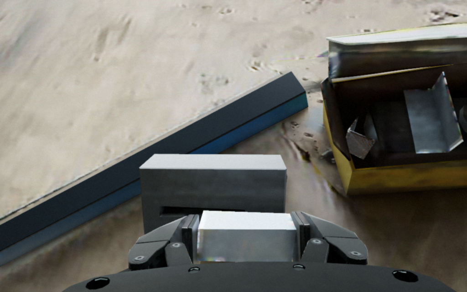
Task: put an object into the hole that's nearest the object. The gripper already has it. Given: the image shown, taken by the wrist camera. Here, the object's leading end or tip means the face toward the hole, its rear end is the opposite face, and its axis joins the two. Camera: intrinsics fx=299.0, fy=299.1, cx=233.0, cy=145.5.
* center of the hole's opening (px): [201, 211]
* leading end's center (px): [246, 212]
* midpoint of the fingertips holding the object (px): [245, 234]
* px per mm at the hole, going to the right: 1.6
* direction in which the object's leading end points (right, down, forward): [0.05, -0.23, 0.97]
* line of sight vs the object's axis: 25.7 degrees
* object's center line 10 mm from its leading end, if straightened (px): [246, 221]
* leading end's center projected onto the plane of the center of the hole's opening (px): [246, 198]
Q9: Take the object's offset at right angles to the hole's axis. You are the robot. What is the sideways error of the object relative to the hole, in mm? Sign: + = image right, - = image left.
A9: +25.7 mm
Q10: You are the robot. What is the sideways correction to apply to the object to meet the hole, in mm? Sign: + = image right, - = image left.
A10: -25.7 mm
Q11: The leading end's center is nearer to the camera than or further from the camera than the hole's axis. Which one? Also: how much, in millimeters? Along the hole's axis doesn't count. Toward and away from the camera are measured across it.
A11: 12.5 mm nearer
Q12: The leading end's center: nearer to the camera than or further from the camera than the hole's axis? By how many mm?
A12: 12.5 mm nearer
